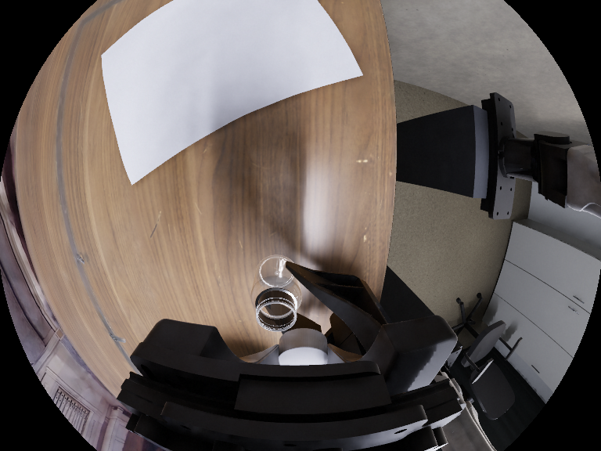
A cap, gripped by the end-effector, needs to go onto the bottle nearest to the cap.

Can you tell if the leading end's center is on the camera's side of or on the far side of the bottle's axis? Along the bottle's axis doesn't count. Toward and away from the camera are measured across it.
far side
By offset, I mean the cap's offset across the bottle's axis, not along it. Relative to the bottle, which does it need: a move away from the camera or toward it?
toward
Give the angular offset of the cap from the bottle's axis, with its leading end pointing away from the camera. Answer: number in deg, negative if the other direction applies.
-4.7
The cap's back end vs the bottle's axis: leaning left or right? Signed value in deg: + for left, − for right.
5.1
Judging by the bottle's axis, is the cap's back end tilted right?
no
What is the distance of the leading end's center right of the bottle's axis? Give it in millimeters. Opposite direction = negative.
20.2
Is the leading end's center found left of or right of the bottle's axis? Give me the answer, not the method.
right
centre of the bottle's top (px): (276, 318)
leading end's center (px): (304, 342)
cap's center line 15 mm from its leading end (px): (304, 358)
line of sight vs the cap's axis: 53.2 deg
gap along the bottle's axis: 15.8 mm
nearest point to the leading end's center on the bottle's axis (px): (276, 331)
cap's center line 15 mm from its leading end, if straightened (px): (306, 357)
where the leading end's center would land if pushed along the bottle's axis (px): (302, 329)
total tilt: 6.9 deg
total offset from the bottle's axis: 25.0 mm
